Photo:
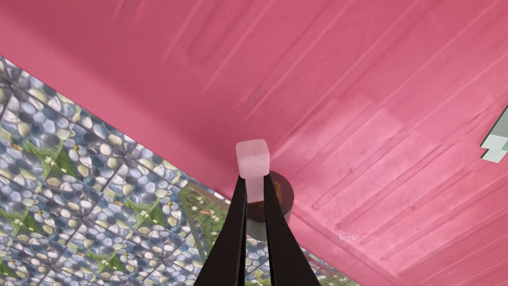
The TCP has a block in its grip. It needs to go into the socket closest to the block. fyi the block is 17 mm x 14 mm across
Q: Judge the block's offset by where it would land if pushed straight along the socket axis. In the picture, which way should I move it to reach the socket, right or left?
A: right
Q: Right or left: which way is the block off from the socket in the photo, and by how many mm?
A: Left, 6.8 mm
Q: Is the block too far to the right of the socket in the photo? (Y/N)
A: N
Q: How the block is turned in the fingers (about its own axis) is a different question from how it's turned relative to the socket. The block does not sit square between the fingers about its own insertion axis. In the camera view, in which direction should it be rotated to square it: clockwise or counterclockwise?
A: Clockwise
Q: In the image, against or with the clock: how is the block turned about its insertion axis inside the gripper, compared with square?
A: against the clock
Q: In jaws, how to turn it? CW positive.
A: +9°
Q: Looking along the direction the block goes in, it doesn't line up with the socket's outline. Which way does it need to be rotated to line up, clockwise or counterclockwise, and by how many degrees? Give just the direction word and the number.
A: clockwise 9
